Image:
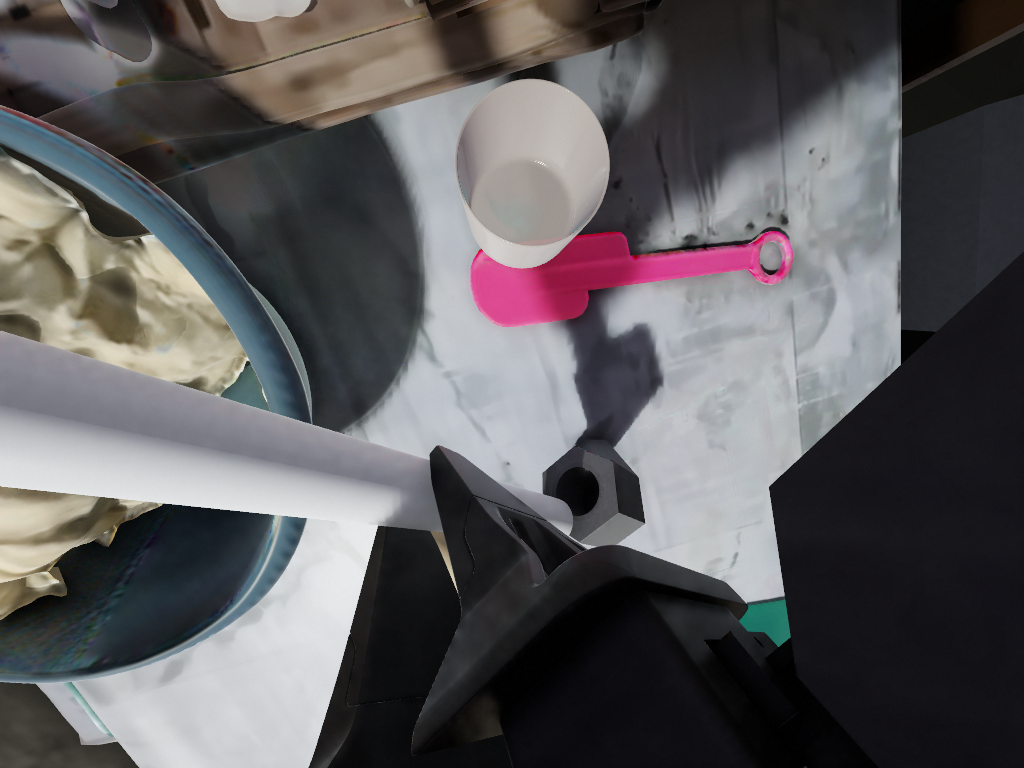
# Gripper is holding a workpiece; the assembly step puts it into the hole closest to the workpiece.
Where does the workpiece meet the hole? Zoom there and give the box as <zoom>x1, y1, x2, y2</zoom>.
<zoom>470, 440, 660, 630</zoom>
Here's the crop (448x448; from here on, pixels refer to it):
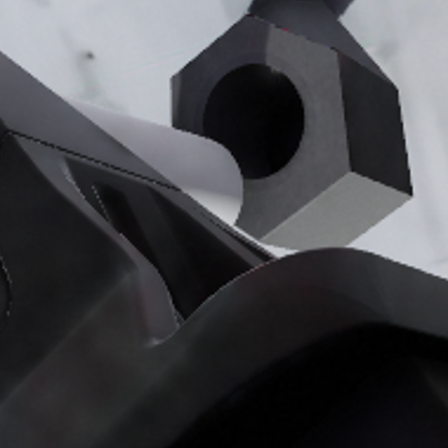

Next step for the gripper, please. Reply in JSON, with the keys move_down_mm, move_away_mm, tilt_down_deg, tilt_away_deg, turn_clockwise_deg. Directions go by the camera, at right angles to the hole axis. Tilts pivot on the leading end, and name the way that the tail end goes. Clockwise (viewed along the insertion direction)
{"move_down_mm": -16.3, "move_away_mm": -5.6, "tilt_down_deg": -2, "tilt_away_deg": 2, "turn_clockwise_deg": 0}
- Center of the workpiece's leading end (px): (198, 189)
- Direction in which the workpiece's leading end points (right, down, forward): [0.58, 0.39, 0.72]
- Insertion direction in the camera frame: [0.60, 0.41, 0.69]
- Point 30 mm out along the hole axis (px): (173, 86)
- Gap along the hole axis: 3 mm
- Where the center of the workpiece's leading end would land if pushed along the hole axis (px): (206, 191)
